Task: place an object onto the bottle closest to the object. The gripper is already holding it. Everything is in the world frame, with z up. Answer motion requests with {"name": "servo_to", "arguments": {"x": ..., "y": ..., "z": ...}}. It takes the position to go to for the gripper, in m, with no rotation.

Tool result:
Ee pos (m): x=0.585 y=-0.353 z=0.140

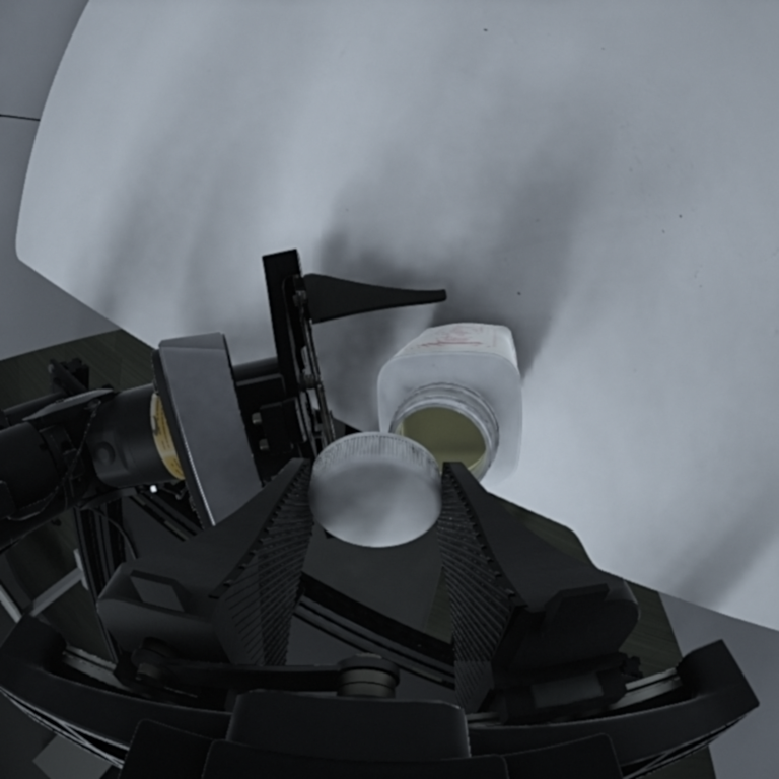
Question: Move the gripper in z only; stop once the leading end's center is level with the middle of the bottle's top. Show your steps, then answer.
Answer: Now at x=0.585 y=-0.353 z=0.140
Move by x=0.000 y=0.000 z=-0.016
x: 0.585 + 0.000 = 0.585
y: -0.353 + 0.000 = -0.353
z: 0.140 - 0.016 = 0.124
=> {"name": "servo_to", "arguments": {"x": 0.585, "y": -0.353, "z": 0.124}}
